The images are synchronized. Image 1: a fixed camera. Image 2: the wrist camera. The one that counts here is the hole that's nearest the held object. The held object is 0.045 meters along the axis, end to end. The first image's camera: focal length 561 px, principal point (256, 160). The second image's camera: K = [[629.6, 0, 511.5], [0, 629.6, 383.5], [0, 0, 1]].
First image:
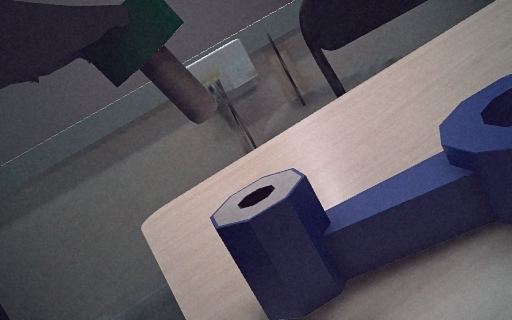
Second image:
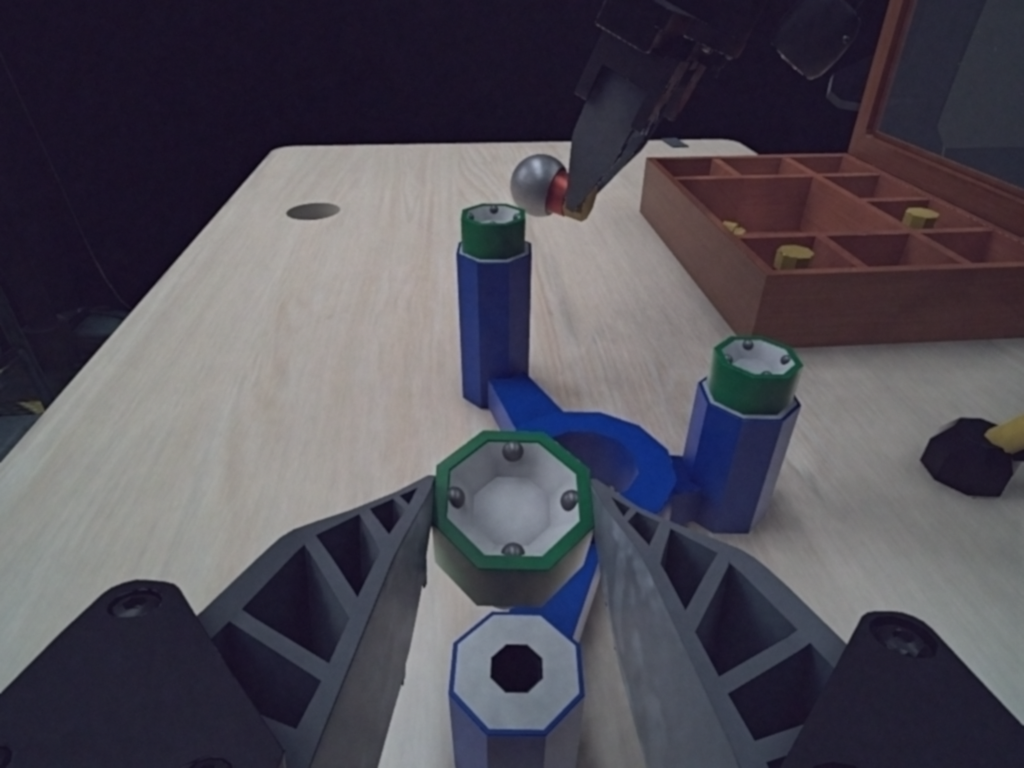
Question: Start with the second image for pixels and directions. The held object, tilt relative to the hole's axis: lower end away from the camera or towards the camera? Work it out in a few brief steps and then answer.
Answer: Lower end at (503, 590)
30 mm back along its center line: (509, 531)
If it were straight, that would be at (503, 501)
The difference has a component of 27.1 px towards the camera
At about 3.48 px/mm, that's 27.1 / 3.48 = 7.8 mm
Its top leans asin(7.8 / 30) = 15° that way, so its lower end points away from the camera
So: away
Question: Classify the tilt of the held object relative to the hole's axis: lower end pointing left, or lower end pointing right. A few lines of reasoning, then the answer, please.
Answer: Lower end at (503, 590)
30 mm back along its center line: (509, 531)
If it were straight, that would be at (503, 501)
The difference has a component of 6.5 px right
At about 4.73 px/mm, that's 6.5 / 4.73 = 1.4 mm
Its top leans asin(1.4 / 30) = 3° that way, so its lower end points left
So: left
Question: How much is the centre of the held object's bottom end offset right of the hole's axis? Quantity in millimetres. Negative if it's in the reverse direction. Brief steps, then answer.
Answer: Lower end at (503, 590), hole at (516, 667)
Gap along the axis ≈ 33.1 mm
Pushed straight in, it lands at (503, 668)
Its miss has a component of 12.6 px left
Scale that way ≈ 3.67 px/mm
Offset = 12.6 / 3.67 = 3.4 mm
So: -3.4
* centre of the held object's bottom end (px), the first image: (208, 115)
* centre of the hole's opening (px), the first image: (256, 196)
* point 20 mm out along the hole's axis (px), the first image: (228, 148)
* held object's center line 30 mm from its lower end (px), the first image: (145, 50)
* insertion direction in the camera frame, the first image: [0.47, 0.85, 0.24]
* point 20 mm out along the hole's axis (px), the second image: (517, 622)
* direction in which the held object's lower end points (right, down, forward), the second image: [-0.05, 0.65, 0.76]
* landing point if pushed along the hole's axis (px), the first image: (253, 195)
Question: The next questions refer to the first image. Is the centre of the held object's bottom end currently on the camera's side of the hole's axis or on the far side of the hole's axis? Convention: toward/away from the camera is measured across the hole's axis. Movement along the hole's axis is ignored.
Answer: far side
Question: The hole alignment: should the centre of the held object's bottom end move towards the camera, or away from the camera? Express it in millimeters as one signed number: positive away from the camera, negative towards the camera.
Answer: -3.4
